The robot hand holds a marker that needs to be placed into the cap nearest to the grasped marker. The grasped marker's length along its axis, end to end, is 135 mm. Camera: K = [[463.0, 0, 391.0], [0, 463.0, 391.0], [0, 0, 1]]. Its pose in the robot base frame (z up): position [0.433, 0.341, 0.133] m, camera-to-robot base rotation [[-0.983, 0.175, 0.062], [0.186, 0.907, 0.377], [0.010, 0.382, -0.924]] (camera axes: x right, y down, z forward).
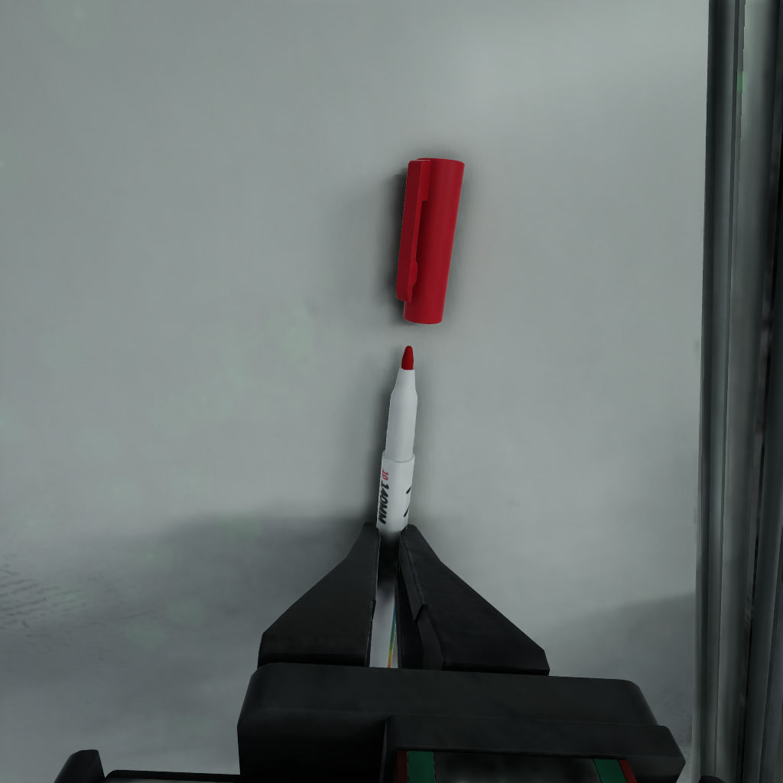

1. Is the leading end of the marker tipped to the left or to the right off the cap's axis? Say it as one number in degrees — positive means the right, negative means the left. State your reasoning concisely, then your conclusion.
Leading end at (409, 345)
50 mm back along its center line: (394, 494)
If it were straight, that would be at (394, 493)
The difference has a component of 0.7 px to the right
At about 3.09 px/mm, that's 0.7 / 3.09 = 0.2 mm
Its tail end leans asin(0.2 / 50) = 0° that way
=> 0

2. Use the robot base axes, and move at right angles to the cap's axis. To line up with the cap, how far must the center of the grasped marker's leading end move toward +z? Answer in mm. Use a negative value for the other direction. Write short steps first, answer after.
Move to the right ≈ 3.0 mm, along [-0.96, 0.26, 0.09]
Move away from the viewer ≈ 1.5 mm, along [-0.08, 0.02, -1.00]
z: 3.0 × 0.09 + 1.5 × -1.0 = -1.2 mm
=> -1.2

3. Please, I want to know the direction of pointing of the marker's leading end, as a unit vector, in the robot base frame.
[-0.26, -0.97, -0.01]

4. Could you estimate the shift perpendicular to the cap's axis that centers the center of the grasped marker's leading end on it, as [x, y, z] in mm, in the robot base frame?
[-3.0, 0.8, -1.3]

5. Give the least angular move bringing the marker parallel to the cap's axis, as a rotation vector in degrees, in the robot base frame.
[-1, 0, 0]

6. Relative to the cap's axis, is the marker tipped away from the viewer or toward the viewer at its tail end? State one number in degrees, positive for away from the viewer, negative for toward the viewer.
-1

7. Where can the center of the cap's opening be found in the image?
(422, 319)

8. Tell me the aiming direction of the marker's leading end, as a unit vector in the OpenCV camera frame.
[0.08, -0.93, -0.37]

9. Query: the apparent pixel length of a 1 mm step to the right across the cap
3.6

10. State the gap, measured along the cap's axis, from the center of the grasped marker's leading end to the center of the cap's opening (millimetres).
7.6

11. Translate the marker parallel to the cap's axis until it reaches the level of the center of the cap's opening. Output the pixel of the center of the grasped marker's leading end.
(411, 319)
